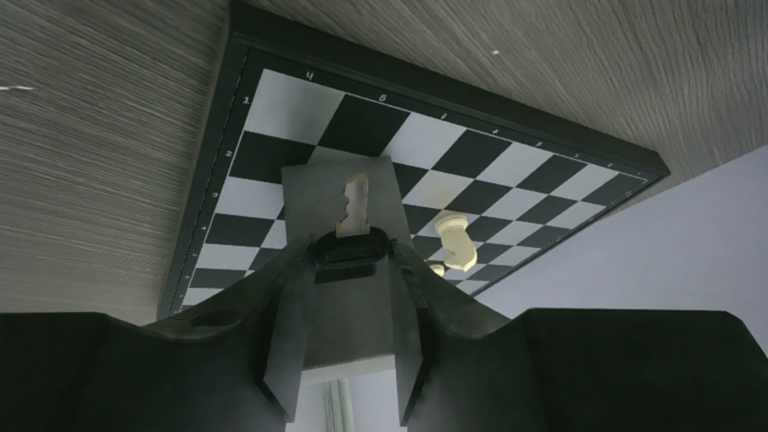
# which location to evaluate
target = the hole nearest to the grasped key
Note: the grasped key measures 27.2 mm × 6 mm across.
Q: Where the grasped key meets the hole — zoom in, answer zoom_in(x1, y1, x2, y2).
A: zoom_in(180, 60, 480, 360)
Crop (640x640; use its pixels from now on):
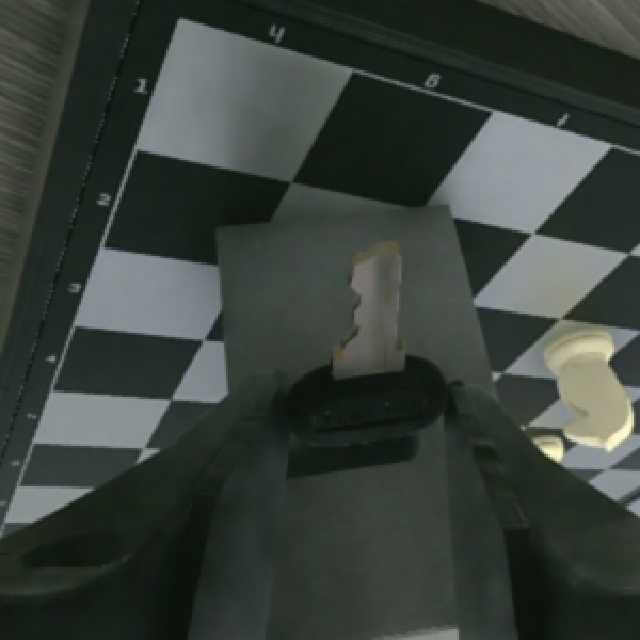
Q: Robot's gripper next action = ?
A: Swing the grasped key's rear end 6° to the far side, pivoting on its leading end. Shift the grasped key 4.3 mm left and 9.5 mm to the far side. Then guide it straight in.
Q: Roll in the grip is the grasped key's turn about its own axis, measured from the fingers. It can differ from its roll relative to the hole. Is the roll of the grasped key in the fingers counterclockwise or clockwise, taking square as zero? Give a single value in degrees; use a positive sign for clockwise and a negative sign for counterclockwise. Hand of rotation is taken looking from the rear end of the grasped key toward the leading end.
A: -9
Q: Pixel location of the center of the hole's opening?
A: (345, 446)
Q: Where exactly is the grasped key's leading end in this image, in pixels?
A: (366, 431)
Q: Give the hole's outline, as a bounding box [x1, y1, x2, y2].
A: [266, 413, 423, 481]
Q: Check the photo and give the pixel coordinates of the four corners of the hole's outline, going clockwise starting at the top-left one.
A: (266, 434), (415, 413), (423, 458), (271, 481)
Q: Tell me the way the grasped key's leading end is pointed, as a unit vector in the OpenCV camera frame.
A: [-0.08, 0.43, 0.90]
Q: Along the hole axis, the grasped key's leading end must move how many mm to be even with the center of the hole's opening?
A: 26.9 mm
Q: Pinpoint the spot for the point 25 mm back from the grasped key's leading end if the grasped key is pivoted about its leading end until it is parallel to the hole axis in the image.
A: (366, 362)
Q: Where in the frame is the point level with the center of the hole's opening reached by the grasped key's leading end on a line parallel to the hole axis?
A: (367, 487)
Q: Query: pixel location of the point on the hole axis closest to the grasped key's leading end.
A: (341, 386)
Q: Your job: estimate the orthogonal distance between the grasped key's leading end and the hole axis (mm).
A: 10.4
